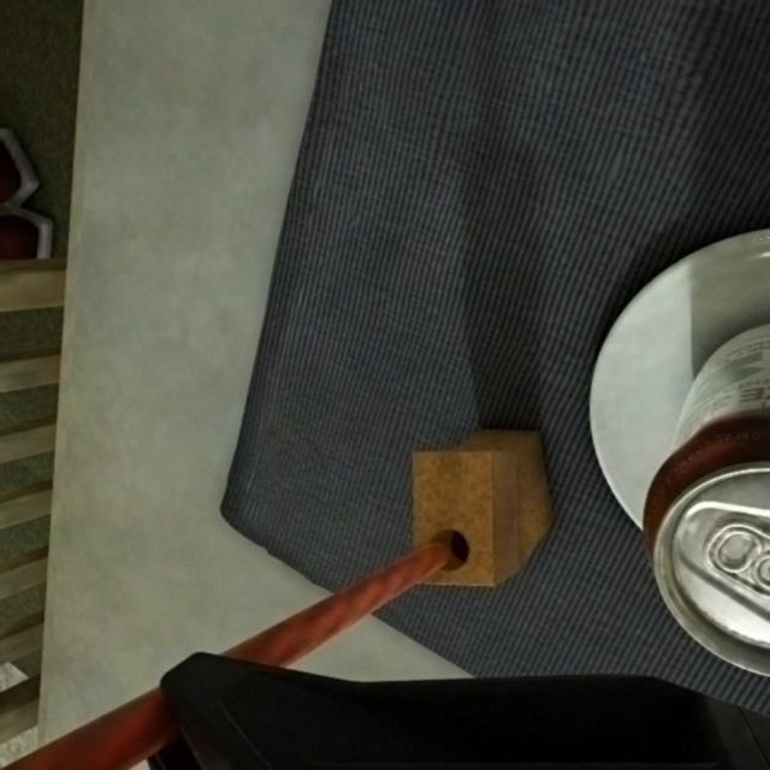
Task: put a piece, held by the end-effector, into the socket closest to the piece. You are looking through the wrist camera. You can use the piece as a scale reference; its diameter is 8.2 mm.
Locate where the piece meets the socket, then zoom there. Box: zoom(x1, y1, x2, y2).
zoom(360, 470, 490, 600)
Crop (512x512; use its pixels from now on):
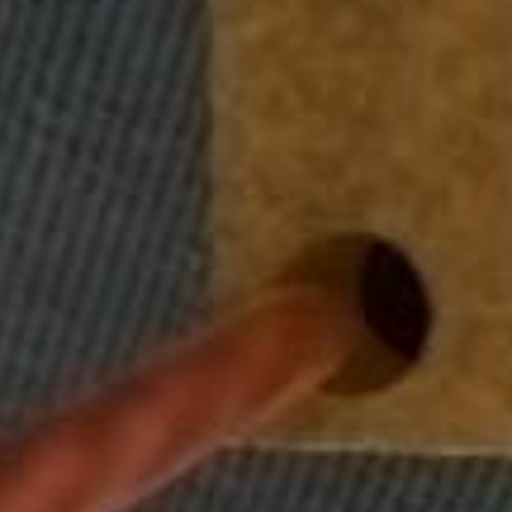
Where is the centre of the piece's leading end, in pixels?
[303, 332]
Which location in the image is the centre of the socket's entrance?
[350, 313]
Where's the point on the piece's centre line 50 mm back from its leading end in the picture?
[94, 454]
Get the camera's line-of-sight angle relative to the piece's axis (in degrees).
19°
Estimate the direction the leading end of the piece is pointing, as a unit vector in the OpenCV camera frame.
[0.35, 0.04, 0.94]
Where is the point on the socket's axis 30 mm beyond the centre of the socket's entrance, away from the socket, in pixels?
[257, 341]
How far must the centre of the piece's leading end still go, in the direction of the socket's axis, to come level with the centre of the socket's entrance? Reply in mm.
Hard to tell from nearly end-on: probably 0 to 27 mm. A side view would settle it.
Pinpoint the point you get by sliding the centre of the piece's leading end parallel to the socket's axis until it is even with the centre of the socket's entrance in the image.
[326, 325]
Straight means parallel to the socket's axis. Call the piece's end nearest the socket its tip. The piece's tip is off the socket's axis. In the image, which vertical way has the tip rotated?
Up
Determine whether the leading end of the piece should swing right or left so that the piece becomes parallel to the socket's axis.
Left
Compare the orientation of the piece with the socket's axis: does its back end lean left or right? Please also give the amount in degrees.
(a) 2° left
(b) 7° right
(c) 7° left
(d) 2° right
a
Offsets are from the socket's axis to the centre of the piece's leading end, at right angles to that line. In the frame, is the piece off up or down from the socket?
down
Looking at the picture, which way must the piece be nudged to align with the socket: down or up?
Up
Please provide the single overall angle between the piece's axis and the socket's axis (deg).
6°
